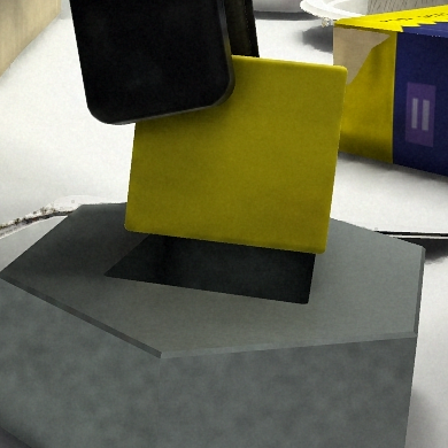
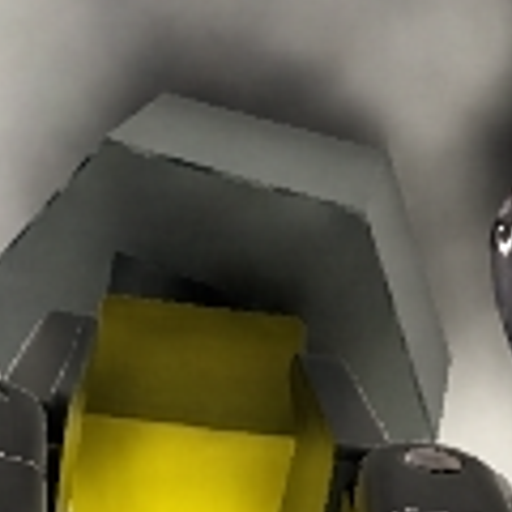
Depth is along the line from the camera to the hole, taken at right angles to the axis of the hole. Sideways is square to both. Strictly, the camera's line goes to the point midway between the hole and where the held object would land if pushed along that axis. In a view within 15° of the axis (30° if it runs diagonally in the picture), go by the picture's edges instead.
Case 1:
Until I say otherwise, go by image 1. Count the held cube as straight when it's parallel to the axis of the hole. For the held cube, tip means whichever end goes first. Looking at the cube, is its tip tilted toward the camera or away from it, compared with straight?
toward
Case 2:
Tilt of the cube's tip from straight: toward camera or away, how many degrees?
Toward, 12°
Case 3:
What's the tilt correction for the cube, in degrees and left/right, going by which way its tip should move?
3° right
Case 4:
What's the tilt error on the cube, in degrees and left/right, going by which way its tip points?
3° left
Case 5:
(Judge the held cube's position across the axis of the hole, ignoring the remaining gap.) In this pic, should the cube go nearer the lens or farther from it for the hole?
Nearer
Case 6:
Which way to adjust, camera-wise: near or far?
Near.
